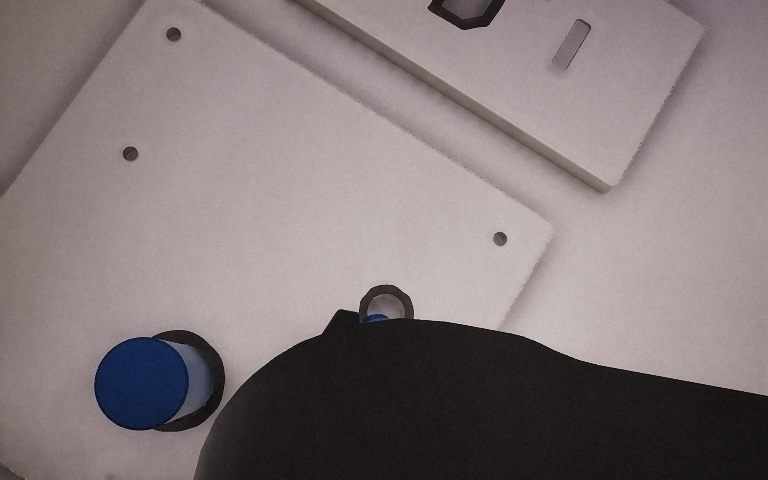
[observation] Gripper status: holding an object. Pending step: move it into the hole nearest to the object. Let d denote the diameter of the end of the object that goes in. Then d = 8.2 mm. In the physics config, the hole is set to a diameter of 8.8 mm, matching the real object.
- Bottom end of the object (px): [376, 333]
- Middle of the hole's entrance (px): [386, 312]
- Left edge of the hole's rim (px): [367, 312]
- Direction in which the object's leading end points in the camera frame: [-0.07, -0.06, 1.00]

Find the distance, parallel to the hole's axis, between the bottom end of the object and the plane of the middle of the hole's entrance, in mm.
Unclear from nearly end-on: roughly 2 to 22 mm. A side view would help.
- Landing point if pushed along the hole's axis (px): [369, 336]

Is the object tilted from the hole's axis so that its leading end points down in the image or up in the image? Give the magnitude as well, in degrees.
Hard to tell from this view: somewhere between 50 deg up and 2 deg down. I'd look again from closer, or from another side.

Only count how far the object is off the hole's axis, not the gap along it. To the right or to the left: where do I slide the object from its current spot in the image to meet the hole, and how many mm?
To the right, 3.9 mm

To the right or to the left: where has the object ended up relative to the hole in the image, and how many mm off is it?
To the left, 3.9 mm

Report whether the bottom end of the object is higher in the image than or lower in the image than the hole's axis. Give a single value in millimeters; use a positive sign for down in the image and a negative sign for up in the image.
5.4

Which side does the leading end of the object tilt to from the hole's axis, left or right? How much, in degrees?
Unclear from this view: probably between 7 deg left and 45 deg right. A closer look or another angle would help.
